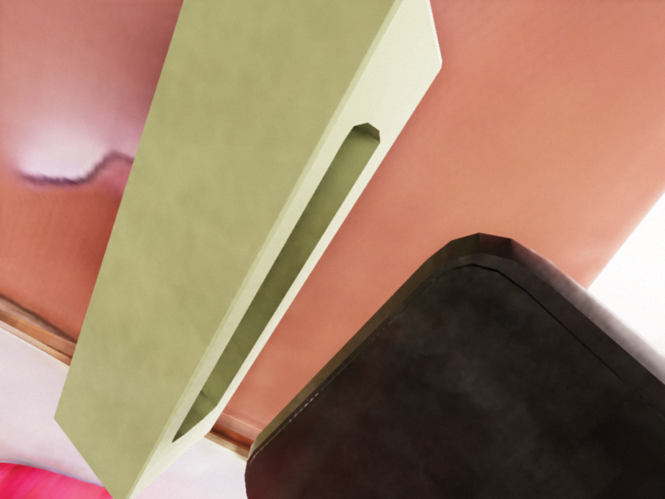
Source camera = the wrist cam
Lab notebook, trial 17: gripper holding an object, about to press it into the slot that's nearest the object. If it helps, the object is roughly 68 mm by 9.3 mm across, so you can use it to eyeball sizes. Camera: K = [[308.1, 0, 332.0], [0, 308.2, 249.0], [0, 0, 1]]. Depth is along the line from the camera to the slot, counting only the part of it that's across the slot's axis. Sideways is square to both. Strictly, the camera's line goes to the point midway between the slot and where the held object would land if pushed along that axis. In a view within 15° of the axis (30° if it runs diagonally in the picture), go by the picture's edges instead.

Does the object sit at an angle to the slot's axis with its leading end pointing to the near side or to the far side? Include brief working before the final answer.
If it were straight, the object would be seen about 89° from end-on
It's seen about 77° from end-on
Its rear end leans 89 - 77 = 12° to the near side, so its leading end points to the far side
Answer: Far side
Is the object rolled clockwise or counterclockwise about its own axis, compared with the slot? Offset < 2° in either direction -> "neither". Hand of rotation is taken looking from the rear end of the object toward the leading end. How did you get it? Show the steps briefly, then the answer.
Across its leading end, its midline runs from [256, 441] to [459, 232]
Matched to the slot, that would run from [248, 444] to [464, 233]
So it's rolled about 3° counterclockwise
Answer: Counterclockwise
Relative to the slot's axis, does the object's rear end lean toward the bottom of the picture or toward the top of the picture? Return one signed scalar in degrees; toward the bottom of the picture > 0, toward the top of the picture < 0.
+17
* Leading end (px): [332, 363]
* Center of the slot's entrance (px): [262, 312]
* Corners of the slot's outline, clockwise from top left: [358, 115], [385, 134], [214, 409], [167, 448]
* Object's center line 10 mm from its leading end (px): [366, 420]
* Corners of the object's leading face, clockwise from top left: [449, 229], [469, 234], [269, 434], [241, 448]
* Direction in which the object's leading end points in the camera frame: [-0.52, -0.70, 0.49]
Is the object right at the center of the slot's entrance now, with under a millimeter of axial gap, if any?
No
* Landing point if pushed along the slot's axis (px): [268, 306]
